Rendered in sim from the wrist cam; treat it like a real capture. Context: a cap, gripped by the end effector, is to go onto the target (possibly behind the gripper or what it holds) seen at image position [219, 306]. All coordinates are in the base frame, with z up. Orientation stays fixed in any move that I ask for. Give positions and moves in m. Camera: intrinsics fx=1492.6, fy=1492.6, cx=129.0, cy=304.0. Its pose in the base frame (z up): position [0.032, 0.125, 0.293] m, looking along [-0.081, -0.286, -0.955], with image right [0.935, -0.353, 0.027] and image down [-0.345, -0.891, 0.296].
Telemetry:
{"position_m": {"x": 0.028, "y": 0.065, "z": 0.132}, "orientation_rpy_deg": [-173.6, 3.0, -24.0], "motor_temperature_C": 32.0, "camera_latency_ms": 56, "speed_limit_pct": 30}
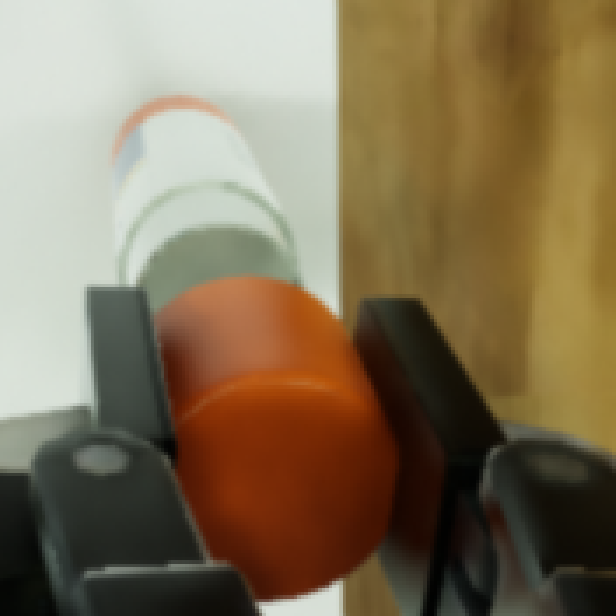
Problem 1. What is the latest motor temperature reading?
32.0 C
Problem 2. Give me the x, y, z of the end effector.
{"x": 0.028, "y": 0.065, "z": 0.132}
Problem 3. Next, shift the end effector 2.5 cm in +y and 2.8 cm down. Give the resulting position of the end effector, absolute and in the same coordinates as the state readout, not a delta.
{"x": 0.028, "y": 0.090, "z": 0.104}
